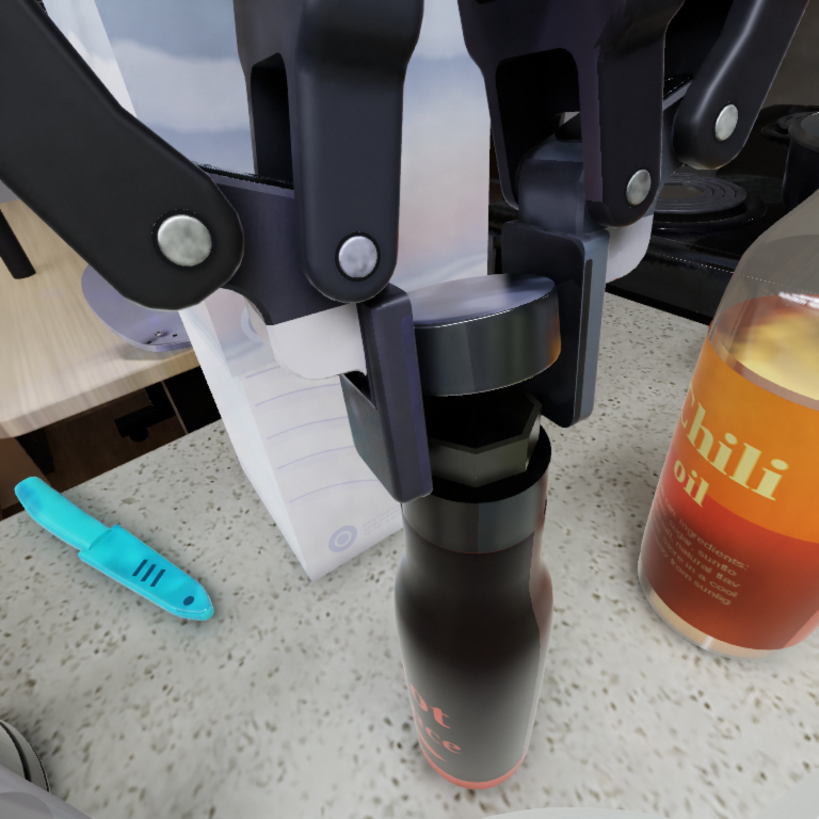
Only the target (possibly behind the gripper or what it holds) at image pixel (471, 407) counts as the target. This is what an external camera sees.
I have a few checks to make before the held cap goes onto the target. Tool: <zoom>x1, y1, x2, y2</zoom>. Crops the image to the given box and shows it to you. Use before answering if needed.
<zoom>300, 290, 560, 550</zoom>
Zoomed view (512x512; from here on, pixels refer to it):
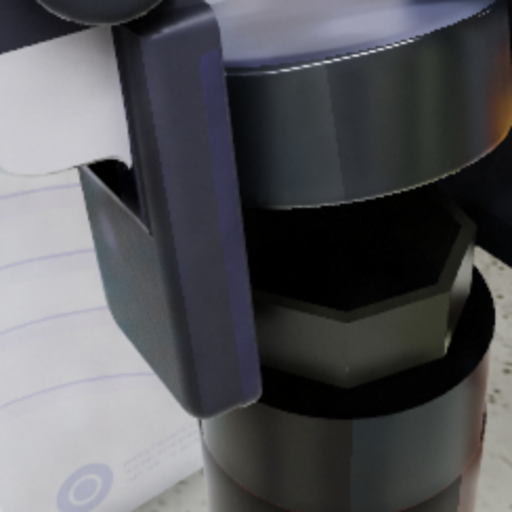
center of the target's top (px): x=338, y=230
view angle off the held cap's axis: 70.6 degrees
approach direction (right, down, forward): [0.08, 0.78, 0.62]
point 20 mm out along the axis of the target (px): x=338, y=52
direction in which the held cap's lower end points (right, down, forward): [0.18, 0.90, 0.40]
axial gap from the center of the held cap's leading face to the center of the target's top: 11.0 mm
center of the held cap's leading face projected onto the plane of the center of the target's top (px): x=334, y=232
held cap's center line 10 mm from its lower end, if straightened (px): x=333, y=43
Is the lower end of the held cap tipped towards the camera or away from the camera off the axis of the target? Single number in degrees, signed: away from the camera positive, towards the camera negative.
-13.3
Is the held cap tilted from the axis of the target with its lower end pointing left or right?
right
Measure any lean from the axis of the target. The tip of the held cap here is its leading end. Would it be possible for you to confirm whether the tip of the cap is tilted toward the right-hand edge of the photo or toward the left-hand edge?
It is tilted toward the right-hand edge.
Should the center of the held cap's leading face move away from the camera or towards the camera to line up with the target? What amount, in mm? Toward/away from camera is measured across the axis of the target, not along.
0.3 mm away
